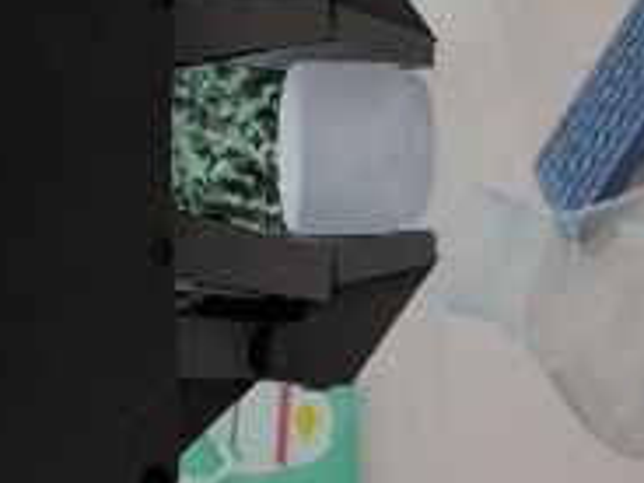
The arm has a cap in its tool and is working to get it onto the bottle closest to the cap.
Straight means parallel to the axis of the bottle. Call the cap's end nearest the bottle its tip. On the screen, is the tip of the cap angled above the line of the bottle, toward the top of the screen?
Yes

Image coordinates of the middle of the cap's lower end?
[412, 147]

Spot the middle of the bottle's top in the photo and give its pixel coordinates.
[467, 247]

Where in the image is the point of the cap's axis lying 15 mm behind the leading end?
[337, 147]

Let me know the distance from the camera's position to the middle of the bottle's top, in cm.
17.0 cm

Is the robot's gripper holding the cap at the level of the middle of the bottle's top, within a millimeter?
No

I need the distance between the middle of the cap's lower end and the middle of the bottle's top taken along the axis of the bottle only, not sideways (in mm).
18.3

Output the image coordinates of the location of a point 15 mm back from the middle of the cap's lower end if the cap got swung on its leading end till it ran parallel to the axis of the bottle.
[343, 116]

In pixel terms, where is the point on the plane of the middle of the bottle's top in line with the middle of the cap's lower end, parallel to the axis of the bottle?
[492, 183]

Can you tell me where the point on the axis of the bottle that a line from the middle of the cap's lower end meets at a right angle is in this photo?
[386, 215]
